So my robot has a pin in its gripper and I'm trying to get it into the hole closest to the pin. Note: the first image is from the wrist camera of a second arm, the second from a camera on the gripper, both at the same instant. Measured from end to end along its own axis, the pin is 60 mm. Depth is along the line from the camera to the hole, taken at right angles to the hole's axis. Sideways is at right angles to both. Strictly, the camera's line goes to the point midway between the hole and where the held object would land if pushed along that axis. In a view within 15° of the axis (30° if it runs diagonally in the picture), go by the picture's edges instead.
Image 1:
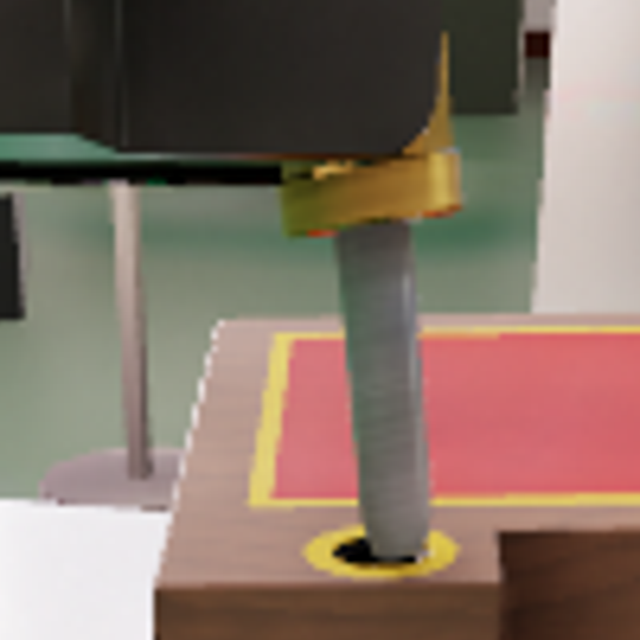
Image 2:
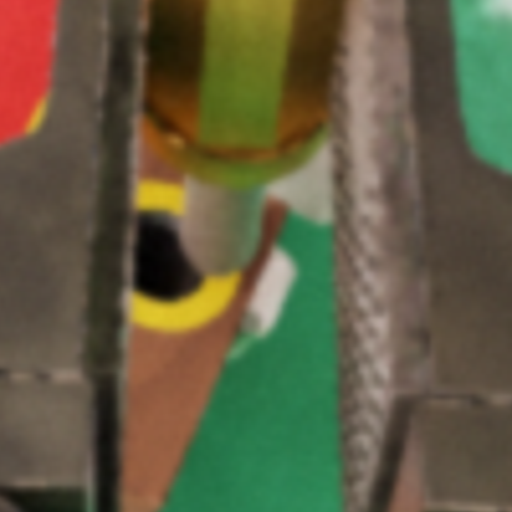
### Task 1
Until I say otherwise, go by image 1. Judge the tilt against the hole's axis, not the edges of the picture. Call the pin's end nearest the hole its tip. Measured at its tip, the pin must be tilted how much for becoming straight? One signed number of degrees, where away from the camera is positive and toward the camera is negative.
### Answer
+12°
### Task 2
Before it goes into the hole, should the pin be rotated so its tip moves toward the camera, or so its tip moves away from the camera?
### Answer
It should be rotated so its tip moves away from the camera.
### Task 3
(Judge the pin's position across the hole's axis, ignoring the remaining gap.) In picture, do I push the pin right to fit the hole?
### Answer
No
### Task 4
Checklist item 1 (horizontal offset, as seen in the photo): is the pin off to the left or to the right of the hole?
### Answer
Right
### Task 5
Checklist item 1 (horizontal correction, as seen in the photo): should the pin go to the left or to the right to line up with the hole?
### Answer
Left
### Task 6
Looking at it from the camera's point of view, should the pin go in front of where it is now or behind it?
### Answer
behind
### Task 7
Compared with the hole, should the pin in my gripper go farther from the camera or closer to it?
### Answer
It should go farther from the camera.
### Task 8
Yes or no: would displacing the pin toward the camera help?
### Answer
No
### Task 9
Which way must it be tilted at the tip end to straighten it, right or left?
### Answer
left
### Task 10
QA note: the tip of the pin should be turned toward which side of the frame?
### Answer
Left
